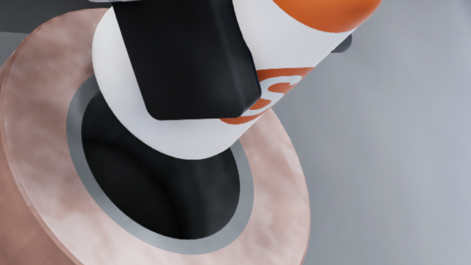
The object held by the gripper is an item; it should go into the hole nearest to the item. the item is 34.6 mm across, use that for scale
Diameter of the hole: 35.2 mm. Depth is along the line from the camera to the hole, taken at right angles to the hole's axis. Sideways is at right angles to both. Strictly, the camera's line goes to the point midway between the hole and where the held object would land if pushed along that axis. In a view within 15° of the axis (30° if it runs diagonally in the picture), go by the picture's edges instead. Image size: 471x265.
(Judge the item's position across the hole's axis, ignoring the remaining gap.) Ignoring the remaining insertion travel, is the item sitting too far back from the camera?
Yes.
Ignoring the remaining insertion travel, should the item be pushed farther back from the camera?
No.
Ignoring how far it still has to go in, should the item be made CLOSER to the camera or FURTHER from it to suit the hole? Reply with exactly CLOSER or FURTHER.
CLOSER
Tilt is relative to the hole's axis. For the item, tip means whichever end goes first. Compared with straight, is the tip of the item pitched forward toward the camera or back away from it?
The tip is pitched back away from the camera.
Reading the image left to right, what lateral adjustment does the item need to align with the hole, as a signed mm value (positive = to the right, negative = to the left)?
+9.9 mm
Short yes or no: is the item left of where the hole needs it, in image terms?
Yes
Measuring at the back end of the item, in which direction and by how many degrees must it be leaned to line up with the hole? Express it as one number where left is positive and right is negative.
+4°
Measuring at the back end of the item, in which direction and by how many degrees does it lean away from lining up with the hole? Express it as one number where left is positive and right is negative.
-4°
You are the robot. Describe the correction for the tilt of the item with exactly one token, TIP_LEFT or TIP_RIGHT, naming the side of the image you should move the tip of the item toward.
TIP_RIGHT
